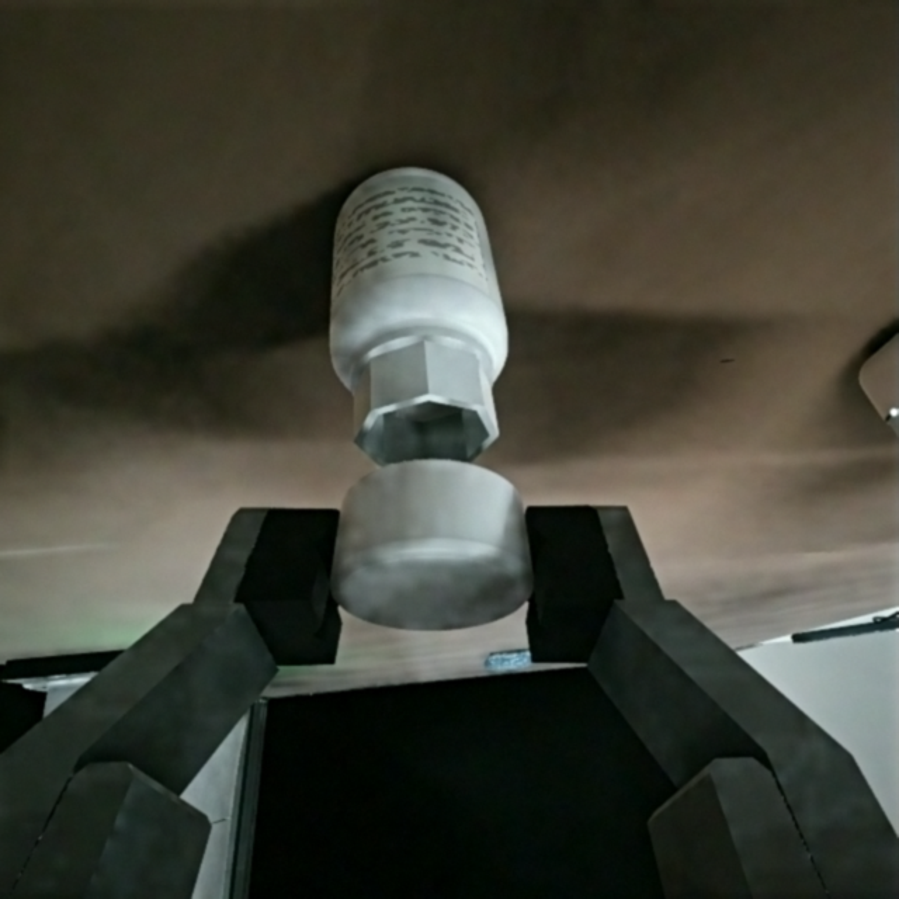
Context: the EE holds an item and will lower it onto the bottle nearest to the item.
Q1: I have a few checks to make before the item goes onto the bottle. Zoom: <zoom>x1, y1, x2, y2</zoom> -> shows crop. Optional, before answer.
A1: <zoom>260, 320, 640, 700</zoom>
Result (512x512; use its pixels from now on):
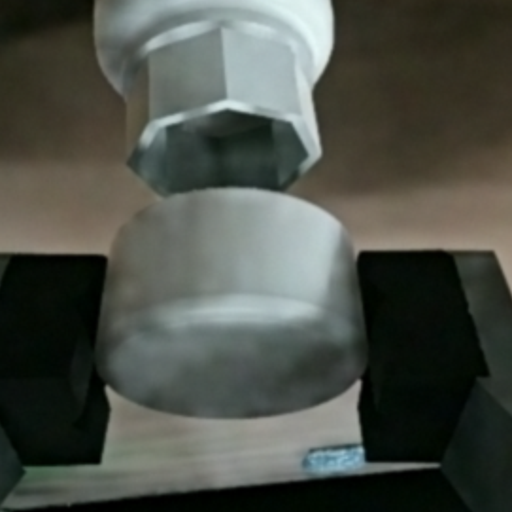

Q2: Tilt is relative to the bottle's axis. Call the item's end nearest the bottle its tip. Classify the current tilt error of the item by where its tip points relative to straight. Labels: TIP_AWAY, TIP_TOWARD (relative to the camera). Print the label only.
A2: TIP_AWAY

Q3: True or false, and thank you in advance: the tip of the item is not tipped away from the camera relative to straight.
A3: False

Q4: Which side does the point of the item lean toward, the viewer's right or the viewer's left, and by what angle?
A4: The viewer's right, 3.9°

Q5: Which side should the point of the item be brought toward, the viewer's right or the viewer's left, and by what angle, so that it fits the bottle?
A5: The viewer's left, 3.9°

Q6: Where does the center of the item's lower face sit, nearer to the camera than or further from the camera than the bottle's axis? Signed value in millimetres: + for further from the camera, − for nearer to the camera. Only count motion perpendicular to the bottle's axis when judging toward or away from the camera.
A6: +4.7

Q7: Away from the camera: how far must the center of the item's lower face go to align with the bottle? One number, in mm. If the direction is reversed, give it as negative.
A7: -4.7

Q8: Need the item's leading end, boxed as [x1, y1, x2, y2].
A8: [109, 185, 354, 318]

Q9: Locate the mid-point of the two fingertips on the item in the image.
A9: (234, 277)

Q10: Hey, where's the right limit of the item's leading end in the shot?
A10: (353, 258)

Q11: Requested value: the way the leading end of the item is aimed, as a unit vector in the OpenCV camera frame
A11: [-0.02, -0.77, 0.64]

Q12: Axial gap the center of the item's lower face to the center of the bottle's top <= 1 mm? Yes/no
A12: no

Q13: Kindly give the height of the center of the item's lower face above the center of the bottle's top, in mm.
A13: 11.7

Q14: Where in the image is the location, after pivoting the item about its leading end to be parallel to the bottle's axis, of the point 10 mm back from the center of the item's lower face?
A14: (239, 343)

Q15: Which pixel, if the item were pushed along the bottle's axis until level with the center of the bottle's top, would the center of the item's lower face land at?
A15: (226, 178)
